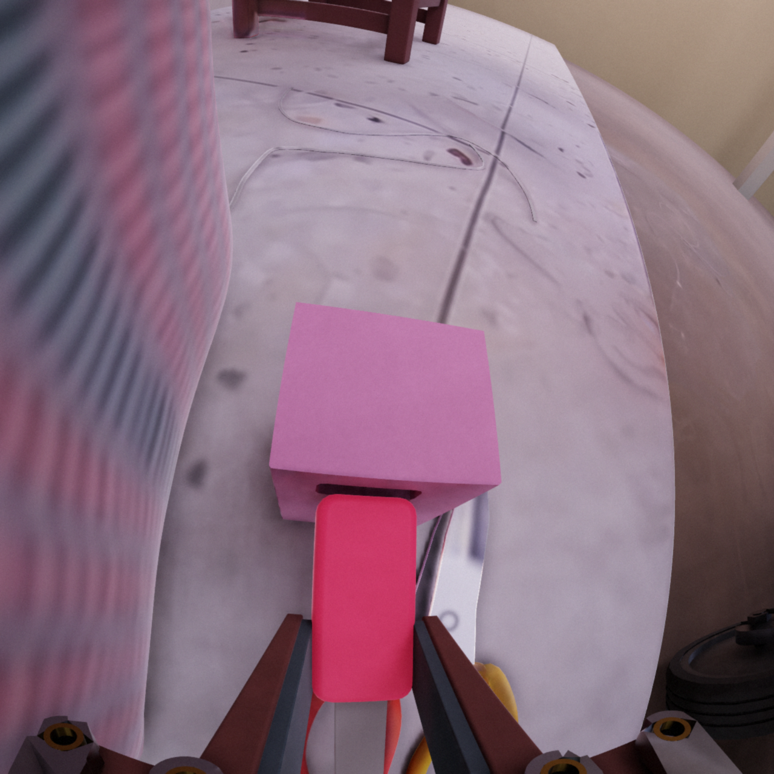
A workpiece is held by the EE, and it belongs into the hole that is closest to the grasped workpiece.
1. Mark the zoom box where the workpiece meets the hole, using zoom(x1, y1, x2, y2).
zoom(210, 354, 630, 774)
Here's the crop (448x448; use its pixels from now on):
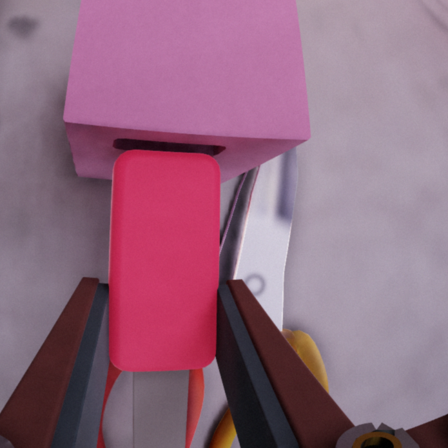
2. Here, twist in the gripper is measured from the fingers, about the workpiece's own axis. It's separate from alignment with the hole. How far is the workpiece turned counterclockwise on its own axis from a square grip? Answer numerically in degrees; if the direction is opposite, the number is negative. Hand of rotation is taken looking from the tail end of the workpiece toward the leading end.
-9
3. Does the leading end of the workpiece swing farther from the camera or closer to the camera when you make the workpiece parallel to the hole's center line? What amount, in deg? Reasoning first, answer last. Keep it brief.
If it were straight, the workpiece would be seen about 78° from end-on
It's seen about 84° from end-on
Its tail end leans 84 - 78 = 6° farther from the camera, so its leading end points closer to the camera
Answer: Farther, 6°
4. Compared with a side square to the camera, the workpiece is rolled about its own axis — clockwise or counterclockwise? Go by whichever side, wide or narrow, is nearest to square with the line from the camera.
Clockwise
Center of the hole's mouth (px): (168, 148)
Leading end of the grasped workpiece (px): (167, 152)
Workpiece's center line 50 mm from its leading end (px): (162, 339)
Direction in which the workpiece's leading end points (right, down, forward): [0.02, -0.92, 0.38]
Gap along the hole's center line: 1.8 mm
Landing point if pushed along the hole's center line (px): (167, 146)
